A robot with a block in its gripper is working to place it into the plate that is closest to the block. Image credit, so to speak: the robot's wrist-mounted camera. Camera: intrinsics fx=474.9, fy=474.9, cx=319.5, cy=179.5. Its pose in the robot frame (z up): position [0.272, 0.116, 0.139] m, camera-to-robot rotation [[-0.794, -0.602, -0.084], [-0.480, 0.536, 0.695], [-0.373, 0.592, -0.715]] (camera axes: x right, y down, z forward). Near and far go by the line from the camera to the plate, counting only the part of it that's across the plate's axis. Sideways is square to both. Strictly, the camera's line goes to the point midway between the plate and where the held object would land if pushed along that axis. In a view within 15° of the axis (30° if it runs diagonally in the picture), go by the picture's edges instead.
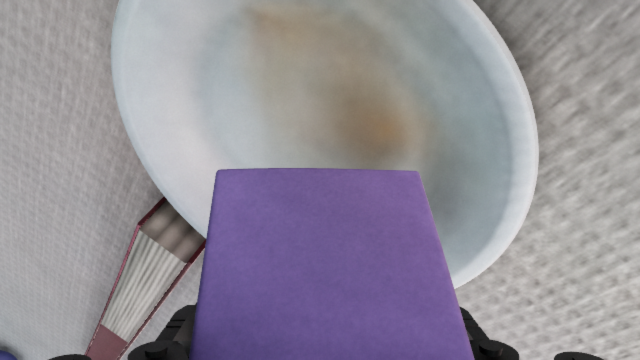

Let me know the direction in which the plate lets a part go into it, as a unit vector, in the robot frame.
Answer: [0.00, 0.00, -1.00]
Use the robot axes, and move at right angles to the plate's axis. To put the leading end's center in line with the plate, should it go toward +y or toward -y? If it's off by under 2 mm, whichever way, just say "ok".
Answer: ok
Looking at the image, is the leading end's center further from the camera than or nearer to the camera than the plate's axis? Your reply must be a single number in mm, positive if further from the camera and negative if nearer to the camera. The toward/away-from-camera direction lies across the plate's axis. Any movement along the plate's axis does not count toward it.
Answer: 2
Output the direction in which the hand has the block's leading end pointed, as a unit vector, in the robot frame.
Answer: [0.44, 0.03, -0.90]
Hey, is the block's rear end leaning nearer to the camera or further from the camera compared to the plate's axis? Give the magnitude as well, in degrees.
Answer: 1° further
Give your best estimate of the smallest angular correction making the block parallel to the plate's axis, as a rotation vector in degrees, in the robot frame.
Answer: [-2, 26, 0]
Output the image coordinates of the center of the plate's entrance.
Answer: [290, 157]
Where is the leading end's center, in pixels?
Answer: [314, 227]
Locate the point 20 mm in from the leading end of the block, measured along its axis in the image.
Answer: [315, 277]
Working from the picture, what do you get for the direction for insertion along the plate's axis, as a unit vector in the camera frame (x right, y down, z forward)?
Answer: [0.37, -0.59, 0.71]
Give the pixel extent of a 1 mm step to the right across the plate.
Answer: 2.5
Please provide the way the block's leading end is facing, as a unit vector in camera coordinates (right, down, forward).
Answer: [-0.03, -0.78, 0.63]
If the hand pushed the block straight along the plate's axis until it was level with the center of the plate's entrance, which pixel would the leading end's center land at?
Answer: [335, 190]
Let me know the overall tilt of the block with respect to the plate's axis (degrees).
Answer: 26
